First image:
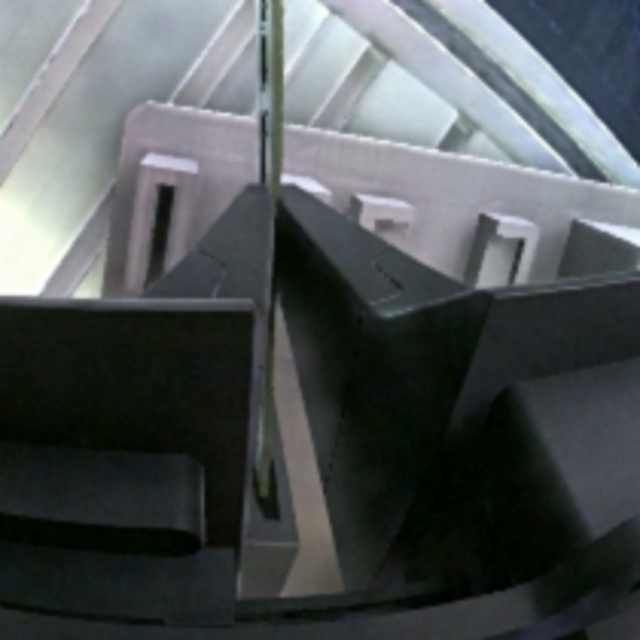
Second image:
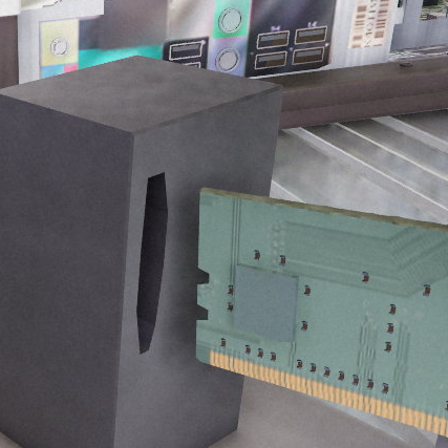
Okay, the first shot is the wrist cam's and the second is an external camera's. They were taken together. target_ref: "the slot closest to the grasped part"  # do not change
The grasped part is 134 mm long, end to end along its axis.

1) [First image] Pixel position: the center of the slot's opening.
[264, 476]
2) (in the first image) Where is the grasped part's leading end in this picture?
[259, 454]
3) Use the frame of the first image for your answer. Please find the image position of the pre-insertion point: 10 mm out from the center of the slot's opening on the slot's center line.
[272, 448]
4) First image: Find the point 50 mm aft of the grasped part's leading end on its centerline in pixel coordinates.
[266, 283]
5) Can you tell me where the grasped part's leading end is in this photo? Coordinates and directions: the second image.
[198, 277]
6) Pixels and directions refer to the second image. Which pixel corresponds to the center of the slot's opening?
[151, 267]
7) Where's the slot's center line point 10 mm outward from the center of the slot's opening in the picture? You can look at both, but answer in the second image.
[200, 288]
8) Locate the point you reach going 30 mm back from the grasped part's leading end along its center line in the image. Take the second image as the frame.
[393, 322]
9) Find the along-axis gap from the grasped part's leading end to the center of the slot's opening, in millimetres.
7.4 mm
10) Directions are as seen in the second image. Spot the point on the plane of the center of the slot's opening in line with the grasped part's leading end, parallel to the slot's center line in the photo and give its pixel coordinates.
[163, 262]
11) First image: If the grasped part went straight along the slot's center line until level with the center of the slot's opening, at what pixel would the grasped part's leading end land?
[253, 475]
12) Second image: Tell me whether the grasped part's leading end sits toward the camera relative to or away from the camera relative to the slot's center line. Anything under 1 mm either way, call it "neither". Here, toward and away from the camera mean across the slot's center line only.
away
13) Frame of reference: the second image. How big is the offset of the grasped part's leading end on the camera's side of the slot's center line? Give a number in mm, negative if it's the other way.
-2.5
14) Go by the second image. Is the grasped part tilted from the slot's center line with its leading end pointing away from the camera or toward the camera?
toward
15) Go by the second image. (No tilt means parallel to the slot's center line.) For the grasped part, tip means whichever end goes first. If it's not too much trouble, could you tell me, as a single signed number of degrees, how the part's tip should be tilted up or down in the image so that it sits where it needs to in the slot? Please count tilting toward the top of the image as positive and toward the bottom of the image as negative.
+9.0°
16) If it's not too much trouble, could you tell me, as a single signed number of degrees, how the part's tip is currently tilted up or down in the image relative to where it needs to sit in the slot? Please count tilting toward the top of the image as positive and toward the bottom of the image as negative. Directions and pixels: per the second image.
-9.0°
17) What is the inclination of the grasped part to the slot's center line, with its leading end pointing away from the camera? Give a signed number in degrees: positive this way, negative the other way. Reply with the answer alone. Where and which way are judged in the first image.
+6.7
